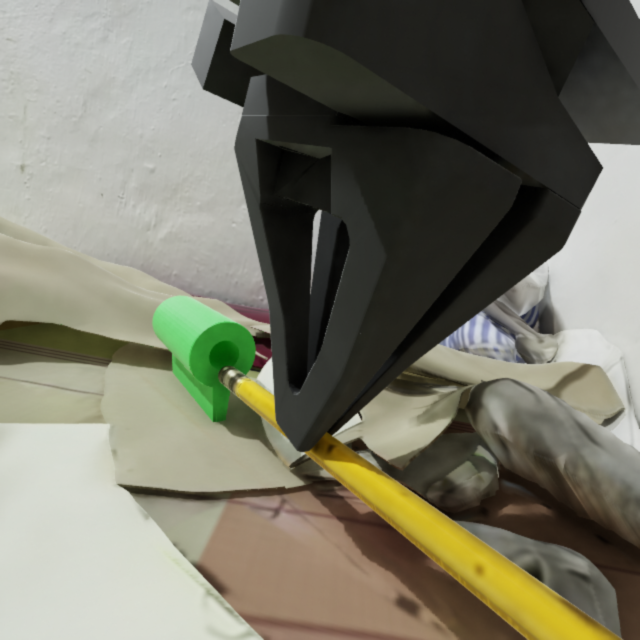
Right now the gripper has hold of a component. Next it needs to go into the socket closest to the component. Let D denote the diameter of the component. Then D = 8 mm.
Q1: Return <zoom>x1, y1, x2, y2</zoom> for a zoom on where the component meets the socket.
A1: <zoom>180, 310, 290, 420</zoom>
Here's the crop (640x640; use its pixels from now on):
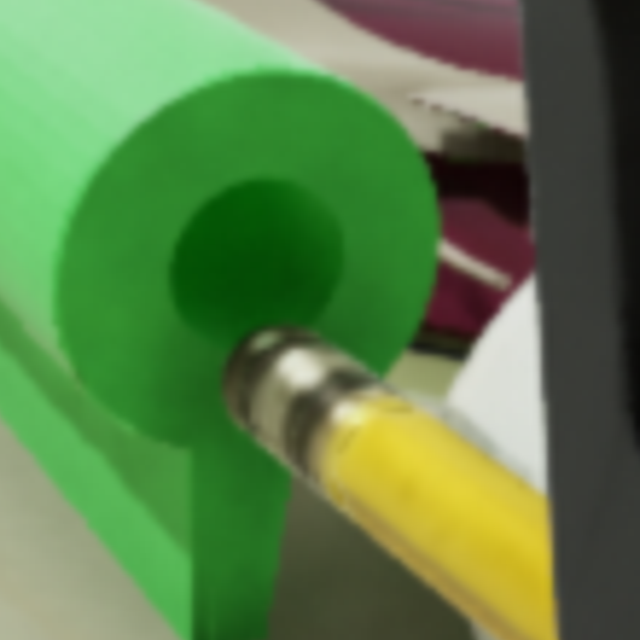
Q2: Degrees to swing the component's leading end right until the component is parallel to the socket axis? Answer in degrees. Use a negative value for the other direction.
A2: 1
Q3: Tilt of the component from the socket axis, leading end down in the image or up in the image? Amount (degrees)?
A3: down, 2 deg
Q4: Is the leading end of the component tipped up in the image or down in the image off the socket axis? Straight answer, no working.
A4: down
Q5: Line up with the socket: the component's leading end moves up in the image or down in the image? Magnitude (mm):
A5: up, 7.0 mm
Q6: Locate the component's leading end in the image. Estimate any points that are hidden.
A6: (270, 373)
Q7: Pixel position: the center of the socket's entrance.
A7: (259, 265)
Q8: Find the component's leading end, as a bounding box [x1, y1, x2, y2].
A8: [215, 318, 324, 429]
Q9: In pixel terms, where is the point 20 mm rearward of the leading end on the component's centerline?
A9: (397, 470)
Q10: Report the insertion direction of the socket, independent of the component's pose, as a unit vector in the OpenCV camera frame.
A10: [-0.57, -0.21, 0.79]
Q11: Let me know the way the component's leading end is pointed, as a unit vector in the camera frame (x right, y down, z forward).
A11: [-0.59, -0.18, 0.79]
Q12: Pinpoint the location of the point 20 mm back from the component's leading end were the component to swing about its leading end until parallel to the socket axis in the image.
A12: (393, 480)
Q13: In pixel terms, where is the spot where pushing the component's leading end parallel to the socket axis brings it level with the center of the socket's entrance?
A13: (256, 361)
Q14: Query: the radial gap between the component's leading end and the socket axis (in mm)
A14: 7.0 mm
